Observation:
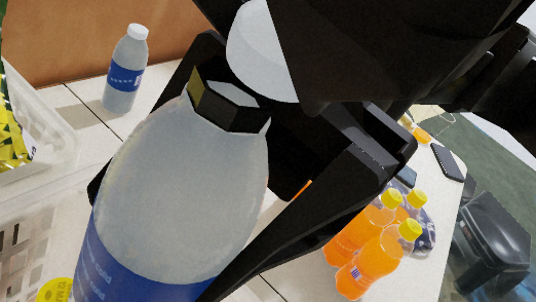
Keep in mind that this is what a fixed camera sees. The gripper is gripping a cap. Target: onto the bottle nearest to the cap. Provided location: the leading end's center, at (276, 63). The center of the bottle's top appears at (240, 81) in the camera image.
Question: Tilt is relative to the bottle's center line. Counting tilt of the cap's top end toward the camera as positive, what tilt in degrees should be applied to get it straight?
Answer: -12°

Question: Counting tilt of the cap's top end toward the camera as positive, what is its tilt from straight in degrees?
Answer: 12°

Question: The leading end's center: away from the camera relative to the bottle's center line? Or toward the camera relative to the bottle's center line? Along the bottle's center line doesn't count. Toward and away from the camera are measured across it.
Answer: away

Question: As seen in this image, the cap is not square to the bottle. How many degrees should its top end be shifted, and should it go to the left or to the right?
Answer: 4 degrees, to the right

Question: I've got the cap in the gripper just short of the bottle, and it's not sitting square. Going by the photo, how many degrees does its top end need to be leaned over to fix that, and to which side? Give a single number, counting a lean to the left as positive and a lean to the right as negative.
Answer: -4°
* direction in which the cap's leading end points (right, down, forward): [-0.35, 0.61, 0.71]
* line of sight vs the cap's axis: 53°
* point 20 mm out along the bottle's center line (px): (272, 17)
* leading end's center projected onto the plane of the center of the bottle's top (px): (267, 80)
